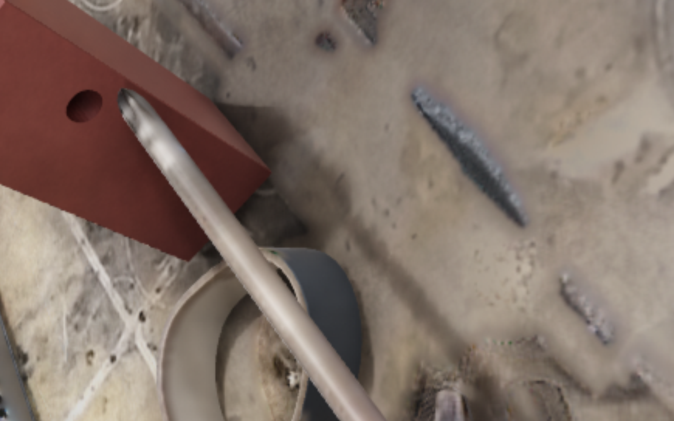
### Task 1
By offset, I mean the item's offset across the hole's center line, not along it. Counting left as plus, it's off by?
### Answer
-7 mm
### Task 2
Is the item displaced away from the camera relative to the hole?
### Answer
No
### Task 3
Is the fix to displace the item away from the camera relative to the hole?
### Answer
Yes
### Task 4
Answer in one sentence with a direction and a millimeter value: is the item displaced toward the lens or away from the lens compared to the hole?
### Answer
It is displaced 2 mm toward the lens.
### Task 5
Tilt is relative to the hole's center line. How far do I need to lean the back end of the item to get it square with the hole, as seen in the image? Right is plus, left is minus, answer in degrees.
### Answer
2°
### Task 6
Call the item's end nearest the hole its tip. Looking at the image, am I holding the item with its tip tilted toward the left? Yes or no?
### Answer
No
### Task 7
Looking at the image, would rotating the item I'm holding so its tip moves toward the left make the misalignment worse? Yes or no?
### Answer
No
